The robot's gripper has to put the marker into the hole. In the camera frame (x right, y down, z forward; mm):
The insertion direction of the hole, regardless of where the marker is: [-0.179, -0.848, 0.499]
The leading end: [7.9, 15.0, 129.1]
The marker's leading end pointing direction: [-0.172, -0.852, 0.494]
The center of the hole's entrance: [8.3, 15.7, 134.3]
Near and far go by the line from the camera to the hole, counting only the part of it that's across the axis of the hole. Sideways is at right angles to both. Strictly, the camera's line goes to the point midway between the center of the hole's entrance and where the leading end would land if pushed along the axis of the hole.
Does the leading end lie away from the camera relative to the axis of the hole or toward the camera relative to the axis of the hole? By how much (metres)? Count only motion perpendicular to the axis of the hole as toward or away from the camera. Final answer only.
toward, 0.005 m
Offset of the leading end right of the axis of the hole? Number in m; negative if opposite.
0.000
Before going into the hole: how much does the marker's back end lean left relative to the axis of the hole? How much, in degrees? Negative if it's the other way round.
0
